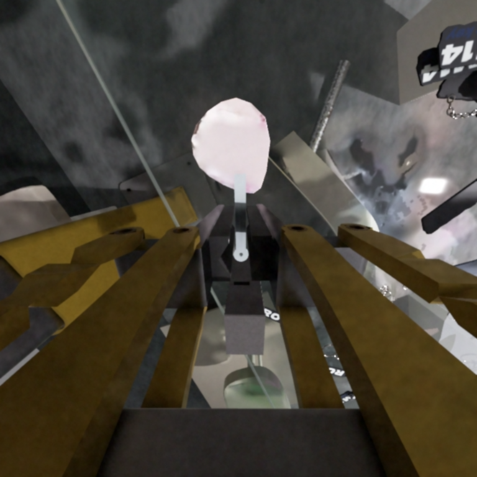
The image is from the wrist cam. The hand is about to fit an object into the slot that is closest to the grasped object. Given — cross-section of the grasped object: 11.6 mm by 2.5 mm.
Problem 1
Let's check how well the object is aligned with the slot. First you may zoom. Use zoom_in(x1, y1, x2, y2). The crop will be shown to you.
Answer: zoom_in(200, 190, 320, 310)
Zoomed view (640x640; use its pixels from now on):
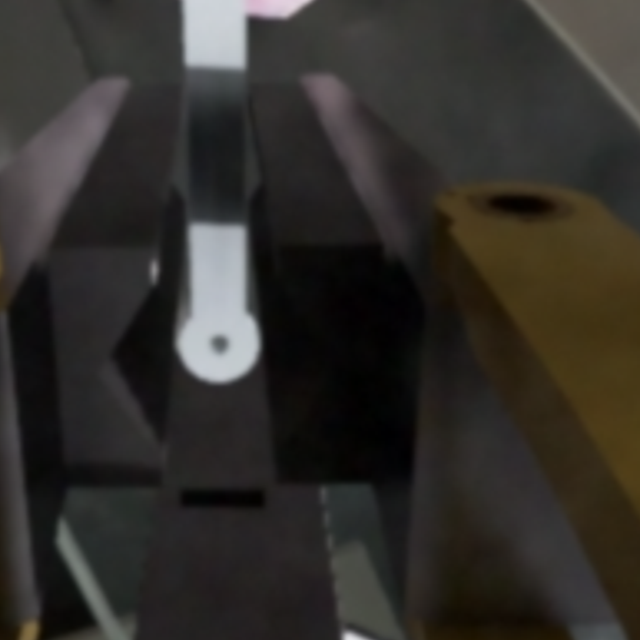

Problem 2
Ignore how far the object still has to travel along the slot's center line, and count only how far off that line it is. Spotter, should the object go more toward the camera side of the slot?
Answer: No

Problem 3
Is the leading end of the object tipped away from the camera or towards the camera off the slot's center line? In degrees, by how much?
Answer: Towards, 8°

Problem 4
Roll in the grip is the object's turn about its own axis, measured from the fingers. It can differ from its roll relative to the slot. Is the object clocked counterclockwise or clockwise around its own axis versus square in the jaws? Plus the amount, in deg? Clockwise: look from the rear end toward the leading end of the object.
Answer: 0°

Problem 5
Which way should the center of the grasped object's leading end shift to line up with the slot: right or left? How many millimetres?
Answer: 0 mm

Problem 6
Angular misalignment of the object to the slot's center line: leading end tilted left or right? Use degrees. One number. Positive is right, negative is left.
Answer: 0

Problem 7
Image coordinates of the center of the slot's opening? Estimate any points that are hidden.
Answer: [222, 498]

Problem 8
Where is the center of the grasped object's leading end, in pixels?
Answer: [219, 378]

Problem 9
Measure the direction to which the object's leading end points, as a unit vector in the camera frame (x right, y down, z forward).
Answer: [0.02, 0.97, 0.24]

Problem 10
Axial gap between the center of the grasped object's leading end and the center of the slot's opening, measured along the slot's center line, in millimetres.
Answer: 26 mm

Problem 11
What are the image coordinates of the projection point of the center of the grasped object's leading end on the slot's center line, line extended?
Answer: [221, 358]

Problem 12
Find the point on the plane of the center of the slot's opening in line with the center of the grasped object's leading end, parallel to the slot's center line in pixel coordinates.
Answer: [220, 521]
